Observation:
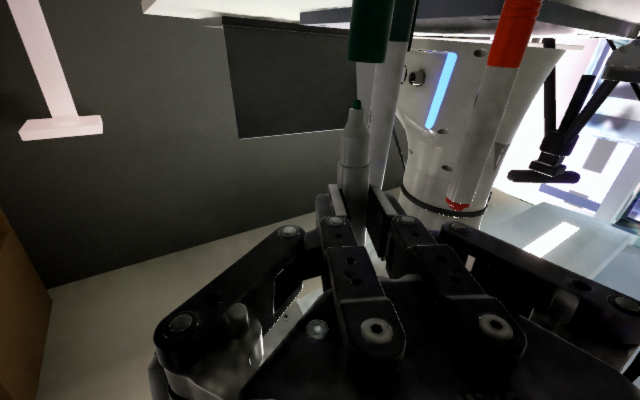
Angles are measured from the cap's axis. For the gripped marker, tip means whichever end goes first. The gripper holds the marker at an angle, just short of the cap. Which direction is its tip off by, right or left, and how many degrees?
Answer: Left, 3 degrees

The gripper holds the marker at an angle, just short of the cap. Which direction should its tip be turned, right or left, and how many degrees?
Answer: Right, 3 degrees

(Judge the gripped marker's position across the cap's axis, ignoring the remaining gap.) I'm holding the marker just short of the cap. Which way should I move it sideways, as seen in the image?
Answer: Right.
